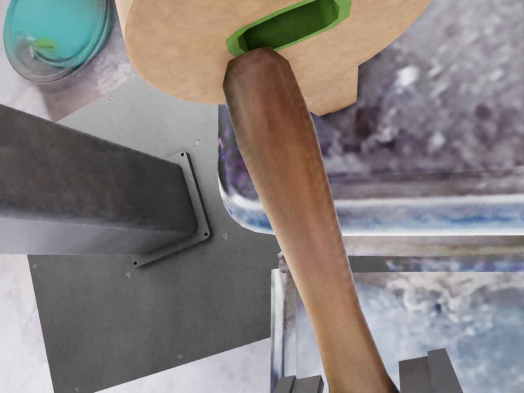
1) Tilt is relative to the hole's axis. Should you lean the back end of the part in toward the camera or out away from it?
toward
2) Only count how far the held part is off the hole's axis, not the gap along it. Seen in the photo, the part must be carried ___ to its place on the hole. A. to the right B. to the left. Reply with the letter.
A
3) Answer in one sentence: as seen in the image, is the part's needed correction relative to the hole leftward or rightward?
Its needed correction is rightward.
